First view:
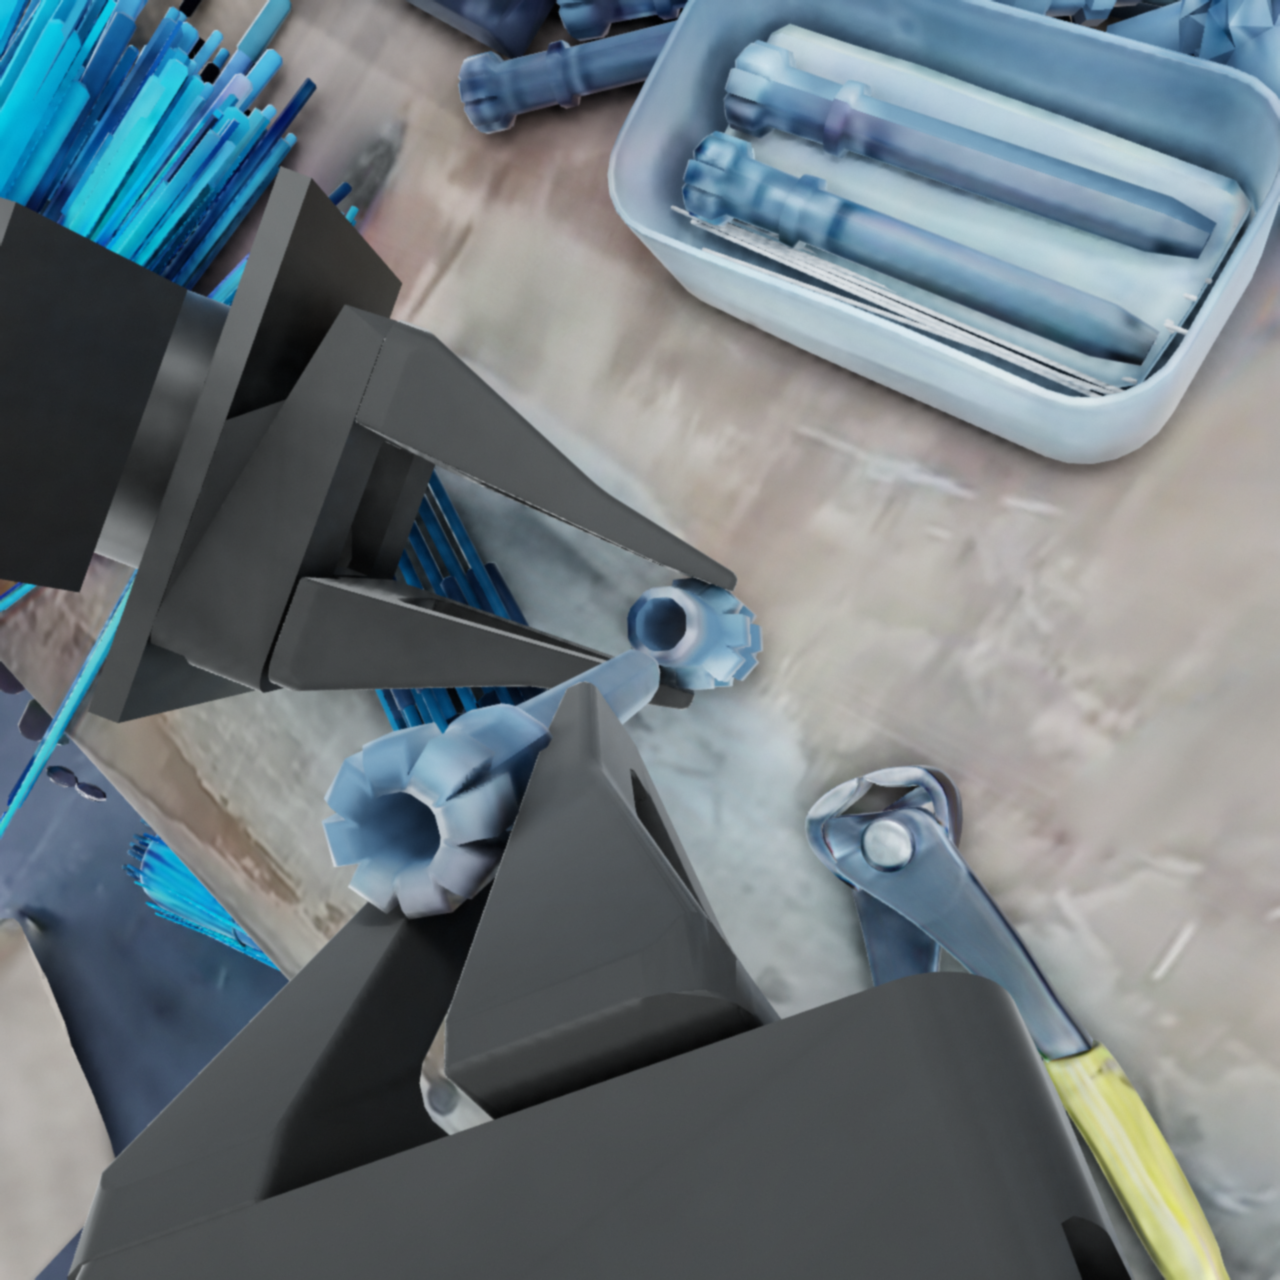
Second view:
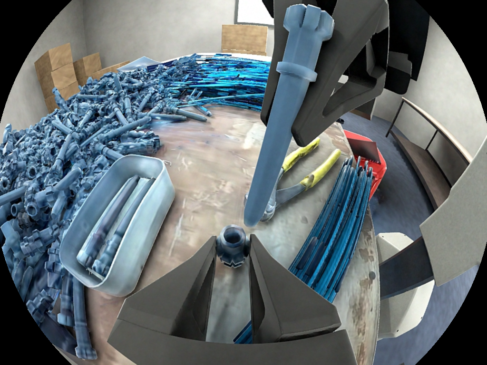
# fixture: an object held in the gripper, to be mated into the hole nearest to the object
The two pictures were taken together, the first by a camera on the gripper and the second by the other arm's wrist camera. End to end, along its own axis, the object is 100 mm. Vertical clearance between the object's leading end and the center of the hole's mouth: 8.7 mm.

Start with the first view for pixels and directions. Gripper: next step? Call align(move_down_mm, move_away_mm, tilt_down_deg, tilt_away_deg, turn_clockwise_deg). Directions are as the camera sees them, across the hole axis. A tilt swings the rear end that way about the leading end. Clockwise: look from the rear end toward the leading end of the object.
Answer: align(-9.3, 2.2, -10, 12, 0)
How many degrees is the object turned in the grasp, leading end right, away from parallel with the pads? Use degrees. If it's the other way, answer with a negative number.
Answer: 3
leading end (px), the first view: (641, 670)
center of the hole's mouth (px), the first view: (660, 624)
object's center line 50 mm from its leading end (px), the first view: (559, 725)
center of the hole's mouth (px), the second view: (232, 235)
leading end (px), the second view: (249, 223)
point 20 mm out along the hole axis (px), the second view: (233, 216)
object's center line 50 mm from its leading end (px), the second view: (279, 132)
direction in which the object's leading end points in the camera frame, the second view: [-0.21, 0.82, 0.54]
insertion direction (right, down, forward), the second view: [-0.06, 0.68, 0.73]
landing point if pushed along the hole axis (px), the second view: (248, 230)
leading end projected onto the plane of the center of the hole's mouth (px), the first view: (659, 674)
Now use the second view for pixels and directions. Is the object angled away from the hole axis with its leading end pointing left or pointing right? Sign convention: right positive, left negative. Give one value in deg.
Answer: -7
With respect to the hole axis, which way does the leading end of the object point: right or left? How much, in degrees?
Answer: left, 7°
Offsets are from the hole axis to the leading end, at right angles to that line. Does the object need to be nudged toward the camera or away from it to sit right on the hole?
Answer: Toward it
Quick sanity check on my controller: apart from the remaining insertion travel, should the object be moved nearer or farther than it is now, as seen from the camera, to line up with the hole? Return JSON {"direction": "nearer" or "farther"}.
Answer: {"direction": "nearer"}
